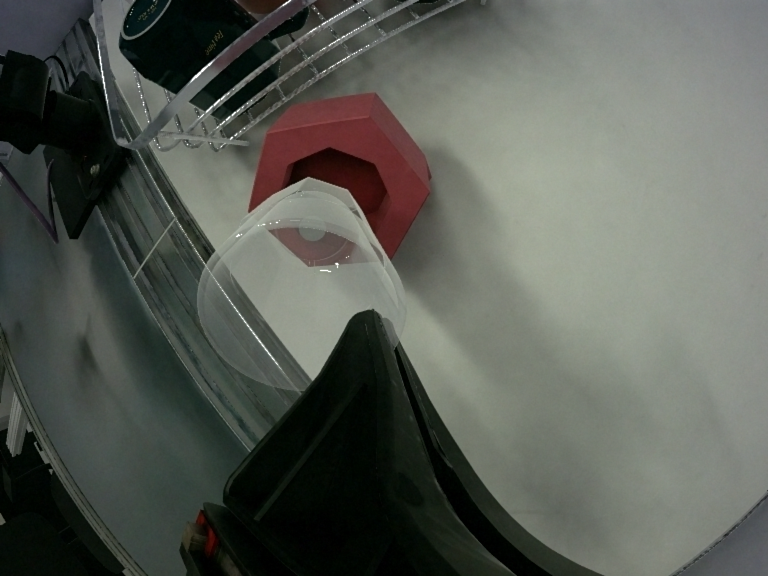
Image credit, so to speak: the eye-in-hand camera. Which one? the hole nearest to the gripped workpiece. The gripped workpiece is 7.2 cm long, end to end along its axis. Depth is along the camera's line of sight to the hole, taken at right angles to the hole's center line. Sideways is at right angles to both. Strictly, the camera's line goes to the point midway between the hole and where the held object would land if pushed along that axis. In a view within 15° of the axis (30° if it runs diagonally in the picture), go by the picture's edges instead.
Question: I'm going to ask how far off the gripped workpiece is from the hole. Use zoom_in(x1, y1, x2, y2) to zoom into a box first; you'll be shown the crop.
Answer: zoom_in(150, 110, 530, 490)
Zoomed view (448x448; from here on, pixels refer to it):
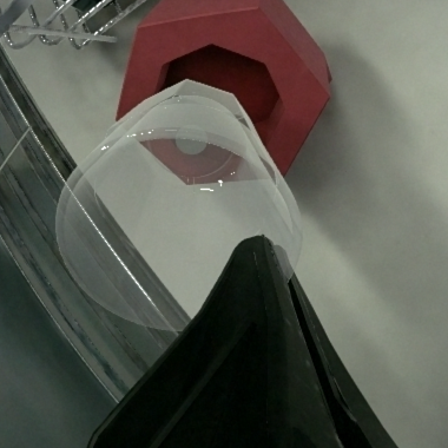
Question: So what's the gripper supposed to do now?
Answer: Tilt the gripped workpiece's tail end 4° left and 13° farther from the camera, pivoting on its leading end. Shift the gripped workpiece 5.8 mm right and 9.8 mm closer to the camera. Then push it straight in.
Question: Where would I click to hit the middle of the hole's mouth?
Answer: (216,107)
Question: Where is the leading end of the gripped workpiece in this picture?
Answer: (191,137)
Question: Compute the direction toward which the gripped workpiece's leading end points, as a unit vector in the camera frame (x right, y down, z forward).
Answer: [-0.11, -0.54, 0.83]
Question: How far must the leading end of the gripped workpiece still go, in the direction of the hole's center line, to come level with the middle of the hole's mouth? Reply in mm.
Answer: 10.6 mm
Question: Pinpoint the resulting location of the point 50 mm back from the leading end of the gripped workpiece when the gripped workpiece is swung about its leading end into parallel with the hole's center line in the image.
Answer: (162,228)
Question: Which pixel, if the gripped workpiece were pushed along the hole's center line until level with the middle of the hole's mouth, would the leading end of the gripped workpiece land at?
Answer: (196,122)
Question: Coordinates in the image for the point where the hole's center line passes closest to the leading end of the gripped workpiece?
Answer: (212,121)
